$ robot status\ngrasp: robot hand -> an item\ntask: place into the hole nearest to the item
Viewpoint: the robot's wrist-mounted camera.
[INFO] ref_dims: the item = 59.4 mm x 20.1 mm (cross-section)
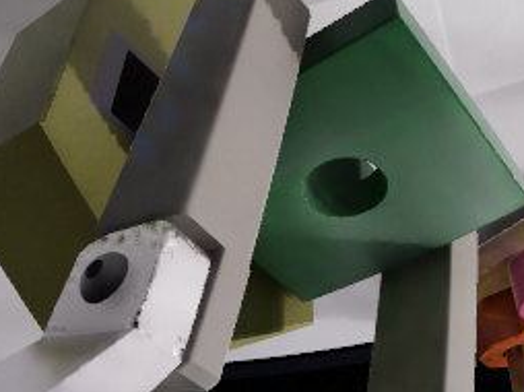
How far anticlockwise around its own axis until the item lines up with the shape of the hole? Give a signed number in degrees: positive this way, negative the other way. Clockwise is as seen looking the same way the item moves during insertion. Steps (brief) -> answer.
Across its leading end, its midline runs from (147, 127) to (304, 272)
Matched to the hole, that would run from (145, 135) to (304, 264)
So it's rolled about 5° clockwise
=> 5
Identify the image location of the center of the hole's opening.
(208, 156)
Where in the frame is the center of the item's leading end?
(232, 208)
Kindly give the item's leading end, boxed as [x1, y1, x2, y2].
[138, 99, 305, 303]
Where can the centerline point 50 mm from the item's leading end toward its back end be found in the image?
(424, 112)
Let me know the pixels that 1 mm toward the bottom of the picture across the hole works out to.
4.1
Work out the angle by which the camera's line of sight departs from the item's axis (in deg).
60 degrees
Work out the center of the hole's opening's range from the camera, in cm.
16.6 cm
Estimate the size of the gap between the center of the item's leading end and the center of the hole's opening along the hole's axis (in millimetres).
1.9 mm
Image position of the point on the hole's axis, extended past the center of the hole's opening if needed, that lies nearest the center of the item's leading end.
(214, 153)
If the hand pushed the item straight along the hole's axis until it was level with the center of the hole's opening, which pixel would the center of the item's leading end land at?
(226, 211)
